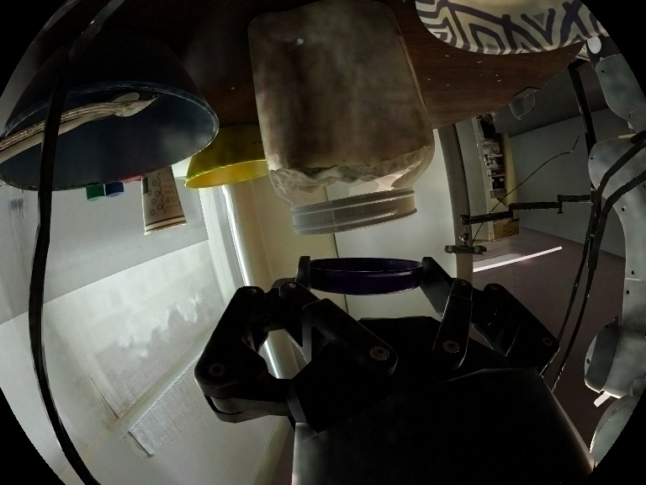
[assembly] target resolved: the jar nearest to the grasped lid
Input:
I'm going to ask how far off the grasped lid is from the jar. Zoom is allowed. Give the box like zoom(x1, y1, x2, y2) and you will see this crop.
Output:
zoom(250, 130, 500, 380)
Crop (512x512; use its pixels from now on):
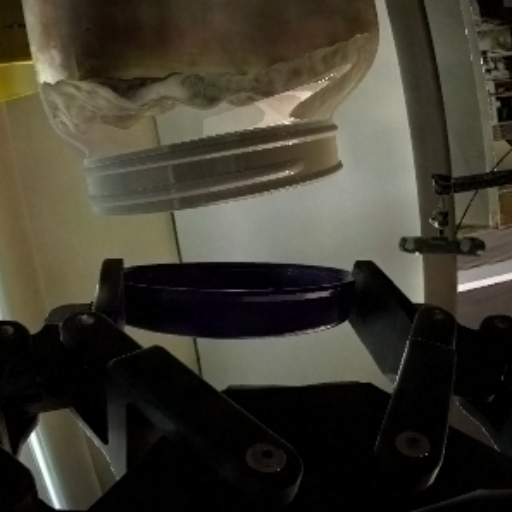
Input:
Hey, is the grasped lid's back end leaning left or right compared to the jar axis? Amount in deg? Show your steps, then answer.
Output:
Leading end at [230, 272]
10 mm back along its center line: [229, 299]
If it were straight, that would be at [233, 297]
The difference has a component of 4.1 px left
At about 2.67 px/mm, that's 4.1 / 2.67 = 1.5 mm
Its back end leans asin(1.5 / 10) = 9° that way, so its leading end points right
Answer: 9° left
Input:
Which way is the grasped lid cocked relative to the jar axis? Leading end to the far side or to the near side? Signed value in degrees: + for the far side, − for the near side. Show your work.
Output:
Leading end at [230, 272]
10 mm back along its center line: [229, 299]
If it were straight, that would be at [233, 297]
The difference has a component of 1.6 px to the near side
At about 0.89 px/mm, that's 1.6 / 0.89 = 1.8 mm
Its back end leans asin(1.8 / 10) = 10° that way, so its leading end points to the far side
Answer: 10
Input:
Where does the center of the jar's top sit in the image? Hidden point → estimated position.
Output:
[216, 188]
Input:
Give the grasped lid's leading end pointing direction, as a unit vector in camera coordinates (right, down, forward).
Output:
[0.00, -1.00, -0.02]
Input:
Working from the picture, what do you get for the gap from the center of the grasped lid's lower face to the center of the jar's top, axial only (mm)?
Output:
32.1
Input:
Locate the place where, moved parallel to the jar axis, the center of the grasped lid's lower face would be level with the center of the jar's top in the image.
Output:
[216, 187]
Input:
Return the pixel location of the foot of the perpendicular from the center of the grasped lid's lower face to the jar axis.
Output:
[229, 276]
